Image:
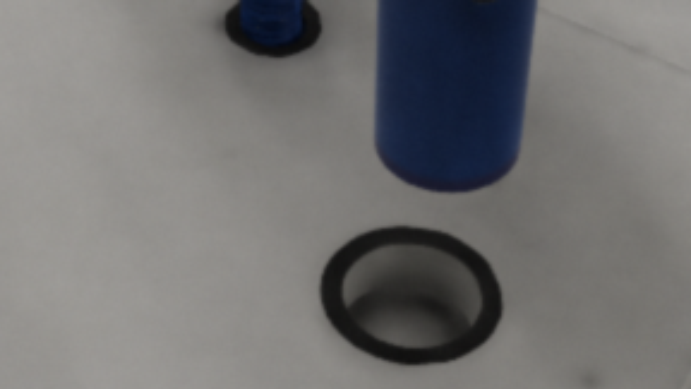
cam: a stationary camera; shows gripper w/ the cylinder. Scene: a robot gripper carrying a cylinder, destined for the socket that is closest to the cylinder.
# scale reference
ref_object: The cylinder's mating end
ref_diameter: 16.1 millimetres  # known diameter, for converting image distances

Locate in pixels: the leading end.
[447, 143]
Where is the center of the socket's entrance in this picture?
[412, 293]
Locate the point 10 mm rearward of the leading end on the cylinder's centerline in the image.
[451, 73]
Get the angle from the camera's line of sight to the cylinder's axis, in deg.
46
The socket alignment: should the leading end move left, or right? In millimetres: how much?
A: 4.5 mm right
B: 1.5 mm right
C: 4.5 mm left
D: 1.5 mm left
D
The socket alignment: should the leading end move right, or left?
Left
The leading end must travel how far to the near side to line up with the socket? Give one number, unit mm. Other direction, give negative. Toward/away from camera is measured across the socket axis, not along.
0.5
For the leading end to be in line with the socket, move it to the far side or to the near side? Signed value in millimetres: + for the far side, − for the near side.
-0.5
